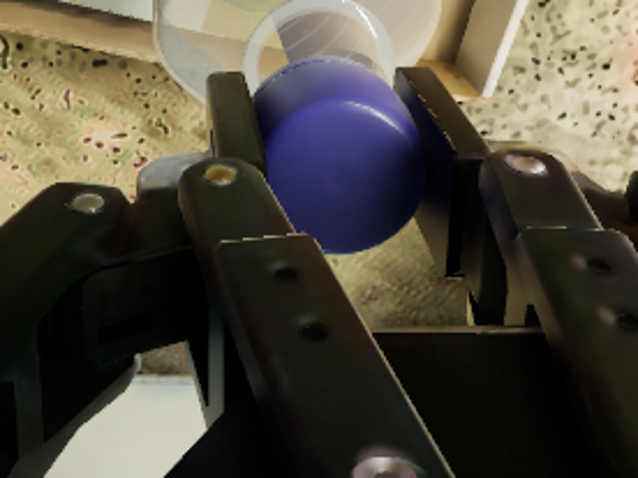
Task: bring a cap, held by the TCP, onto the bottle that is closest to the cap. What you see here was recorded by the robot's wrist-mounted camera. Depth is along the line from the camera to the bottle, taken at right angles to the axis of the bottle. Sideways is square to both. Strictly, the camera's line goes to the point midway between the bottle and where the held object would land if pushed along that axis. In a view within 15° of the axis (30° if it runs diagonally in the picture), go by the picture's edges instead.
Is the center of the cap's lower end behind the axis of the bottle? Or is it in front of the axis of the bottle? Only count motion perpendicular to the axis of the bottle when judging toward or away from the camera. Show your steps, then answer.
Leading end at (320, 127), bottle at (334, 103)
Gap along the axis ≈ 11.2 mm
Pushed straight on, it lands at (310, 102)
Its miss has a component of 10.4 px toward the viewer
Scale that way ≈ 4.57 px/mm
Offset = 10.4 / 4.57 = 2.3 mm
=> In front

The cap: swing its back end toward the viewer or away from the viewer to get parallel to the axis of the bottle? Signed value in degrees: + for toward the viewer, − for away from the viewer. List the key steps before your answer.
If it were straight, the cap would be seen about 28° from end-on
It's seen about 26° from end-on
Its back end leans 28 - 26 = 2° toward the viewer, so its leading end points away from the viewer
=> -2

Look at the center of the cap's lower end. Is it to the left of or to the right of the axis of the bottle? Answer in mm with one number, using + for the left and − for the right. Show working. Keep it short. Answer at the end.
Leading end at (320, 127), bottle at (334, 103)
Gap along the axis ≈ 11.2 mm
Pushed straight on, it lands at (310, 102)
Its miss has a component of 21.9 px to the left
Scale that way ≈ 5.08 px/mm
Offset = 21.9 / 5.08 = 4.3 mm
=> 4.3

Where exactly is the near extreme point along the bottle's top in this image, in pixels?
(313, 53)

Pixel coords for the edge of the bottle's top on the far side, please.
(354, 151)

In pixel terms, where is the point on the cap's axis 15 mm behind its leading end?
(334, 163)

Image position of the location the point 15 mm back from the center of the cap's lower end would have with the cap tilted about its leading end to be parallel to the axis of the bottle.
(335, 166)
